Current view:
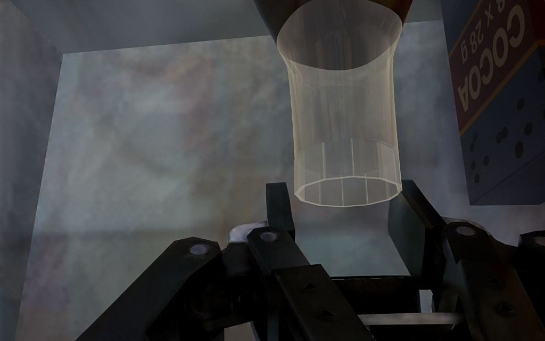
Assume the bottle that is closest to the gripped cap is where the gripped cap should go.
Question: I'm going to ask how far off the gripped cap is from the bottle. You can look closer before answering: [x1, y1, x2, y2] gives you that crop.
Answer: [250, 151, 440, 341]
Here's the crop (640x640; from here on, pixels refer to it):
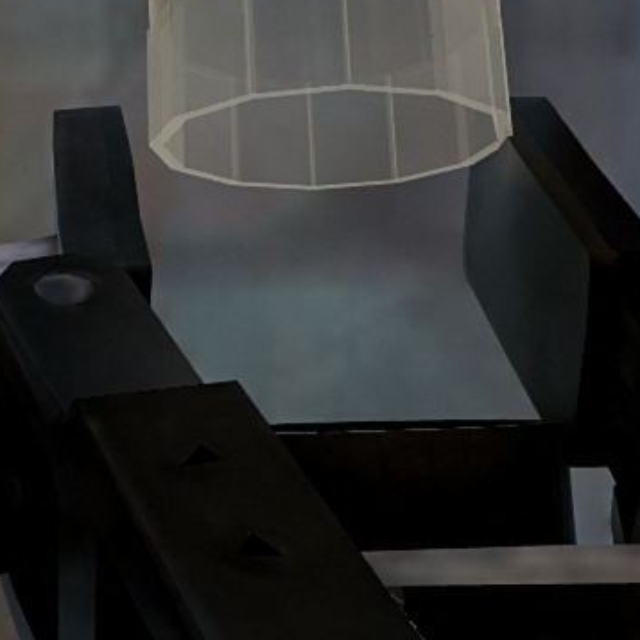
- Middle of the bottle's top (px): (329, 143)
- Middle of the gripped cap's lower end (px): (339, 424)
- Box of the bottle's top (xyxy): [149, 86, 513, 188]
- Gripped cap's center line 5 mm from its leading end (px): (342, 479)
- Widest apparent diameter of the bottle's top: 364 px
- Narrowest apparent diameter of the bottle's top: 101 px
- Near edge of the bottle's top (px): (326, 87)
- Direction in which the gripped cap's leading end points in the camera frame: [-0.03, -0.98, 0.20]
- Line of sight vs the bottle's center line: 74°
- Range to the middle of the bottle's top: 15.9 cm
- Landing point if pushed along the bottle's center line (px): (324, 149)
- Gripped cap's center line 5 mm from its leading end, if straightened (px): (342, 479)
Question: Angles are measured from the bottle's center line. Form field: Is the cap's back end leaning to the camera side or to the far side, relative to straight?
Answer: The back end leans 8° to the far side.
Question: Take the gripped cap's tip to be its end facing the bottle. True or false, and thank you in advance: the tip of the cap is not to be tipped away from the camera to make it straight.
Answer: False
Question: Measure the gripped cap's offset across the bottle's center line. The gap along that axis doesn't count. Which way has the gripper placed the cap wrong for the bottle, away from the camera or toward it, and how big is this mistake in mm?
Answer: Away from the camera, 2.3 mm.
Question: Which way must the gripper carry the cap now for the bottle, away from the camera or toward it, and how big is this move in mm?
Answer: Toward the camera, 2.3 mm.
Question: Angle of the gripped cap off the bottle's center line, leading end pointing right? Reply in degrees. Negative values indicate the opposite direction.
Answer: 0
